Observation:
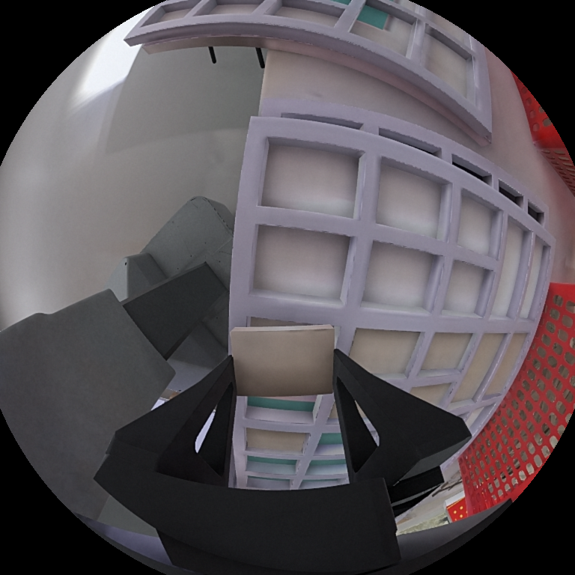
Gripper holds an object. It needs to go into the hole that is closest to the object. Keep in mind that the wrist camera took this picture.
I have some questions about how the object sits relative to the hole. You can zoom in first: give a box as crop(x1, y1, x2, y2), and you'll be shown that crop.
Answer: crop(190, 220, 390, 420)
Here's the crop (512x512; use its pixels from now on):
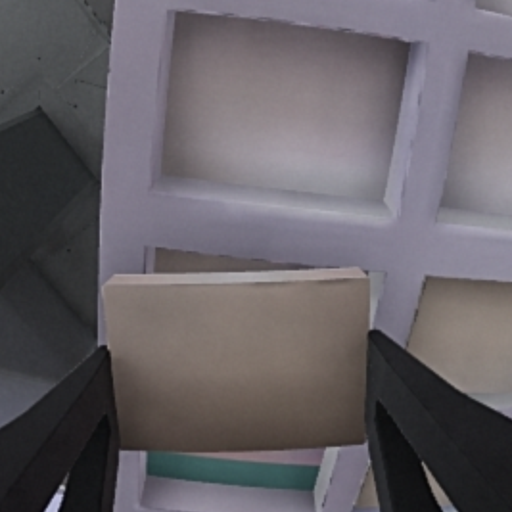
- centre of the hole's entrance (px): (256, 336)
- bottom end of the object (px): (239, 355)
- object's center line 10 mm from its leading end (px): (238, 373)
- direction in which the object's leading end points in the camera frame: [-0.01, -0.04, 1.00]
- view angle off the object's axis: 21.2 deg
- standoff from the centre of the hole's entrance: 15.7 mm
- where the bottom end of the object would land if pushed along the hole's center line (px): (240, 319)
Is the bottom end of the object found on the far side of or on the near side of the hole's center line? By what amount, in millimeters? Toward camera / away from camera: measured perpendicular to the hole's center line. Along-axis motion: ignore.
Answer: near side, 4.8 mm
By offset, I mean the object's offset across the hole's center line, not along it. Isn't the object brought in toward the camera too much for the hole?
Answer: Yes
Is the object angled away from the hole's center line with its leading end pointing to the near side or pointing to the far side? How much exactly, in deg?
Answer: far side, 13.0 deg
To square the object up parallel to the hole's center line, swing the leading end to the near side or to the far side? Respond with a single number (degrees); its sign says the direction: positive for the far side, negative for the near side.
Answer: -13.0
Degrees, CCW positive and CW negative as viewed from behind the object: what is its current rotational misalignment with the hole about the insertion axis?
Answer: 8.6°
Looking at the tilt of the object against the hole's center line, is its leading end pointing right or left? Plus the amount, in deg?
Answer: left, 0.7 deg
